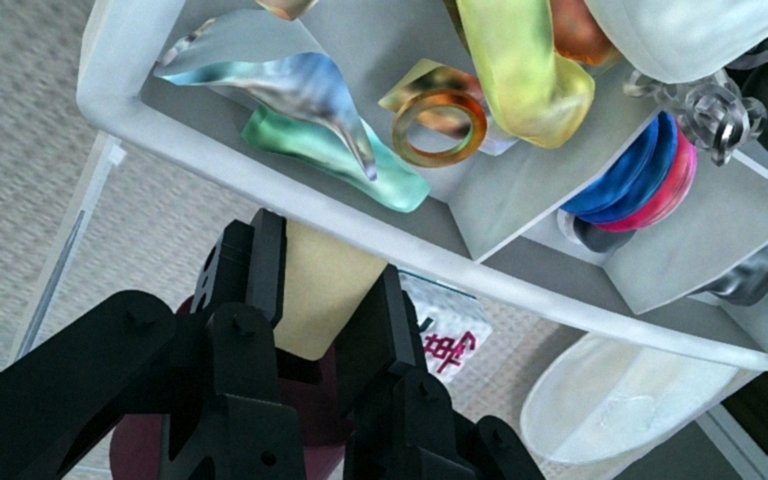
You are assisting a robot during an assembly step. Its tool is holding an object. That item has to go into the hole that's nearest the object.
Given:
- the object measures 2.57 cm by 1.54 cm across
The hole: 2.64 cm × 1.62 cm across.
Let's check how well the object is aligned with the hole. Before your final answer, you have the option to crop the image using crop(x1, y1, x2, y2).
crop(130, 190, 400, 460)
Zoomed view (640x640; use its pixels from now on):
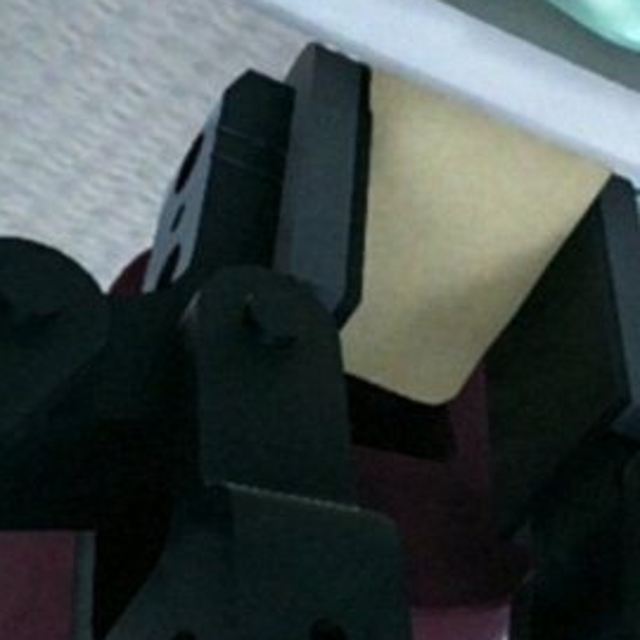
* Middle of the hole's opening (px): [355, 397]
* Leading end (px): [348, 336]
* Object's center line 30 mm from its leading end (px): [482, 130]
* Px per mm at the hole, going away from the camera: 5.1
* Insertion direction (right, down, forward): [-0.51, 0.77, 0.38]
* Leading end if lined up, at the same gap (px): [407, 315]

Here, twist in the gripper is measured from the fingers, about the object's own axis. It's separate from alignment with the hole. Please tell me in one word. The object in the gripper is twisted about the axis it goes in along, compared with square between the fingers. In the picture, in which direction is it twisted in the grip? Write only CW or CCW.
CW

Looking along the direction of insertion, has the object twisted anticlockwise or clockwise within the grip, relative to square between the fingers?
clockwise

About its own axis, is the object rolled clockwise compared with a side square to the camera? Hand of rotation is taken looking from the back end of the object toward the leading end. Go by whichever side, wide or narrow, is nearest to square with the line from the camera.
No

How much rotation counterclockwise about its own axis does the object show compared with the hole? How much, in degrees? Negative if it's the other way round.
-9

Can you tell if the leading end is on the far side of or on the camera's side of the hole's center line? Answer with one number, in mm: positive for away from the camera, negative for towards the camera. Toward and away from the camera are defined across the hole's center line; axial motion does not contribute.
-9.8

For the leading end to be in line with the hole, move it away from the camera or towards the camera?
Away

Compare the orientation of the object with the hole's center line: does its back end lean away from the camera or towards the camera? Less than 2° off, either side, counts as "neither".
neither

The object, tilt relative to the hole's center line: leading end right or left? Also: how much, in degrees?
Left, 1°
